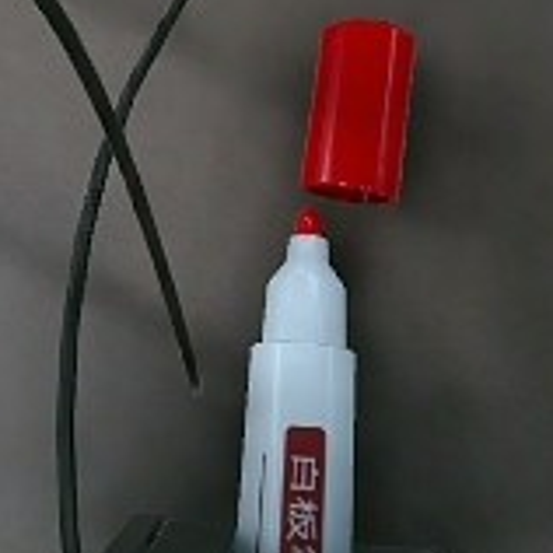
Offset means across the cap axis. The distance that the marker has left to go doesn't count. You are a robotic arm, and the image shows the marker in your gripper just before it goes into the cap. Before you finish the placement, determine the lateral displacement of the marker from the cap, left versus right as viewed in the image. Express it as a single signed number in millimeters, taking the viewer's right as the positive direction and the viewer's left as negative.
-6 mm
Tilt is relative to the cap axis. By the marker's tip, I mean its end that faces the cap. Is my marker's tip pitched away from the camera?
Yes.
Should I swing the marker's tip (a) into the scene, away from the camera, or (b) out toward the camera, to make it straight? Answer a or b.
b
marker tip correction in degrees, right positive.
5
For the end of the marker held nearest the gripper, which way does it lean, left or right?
right
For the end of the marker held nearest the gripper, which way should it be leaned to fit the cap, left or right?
left
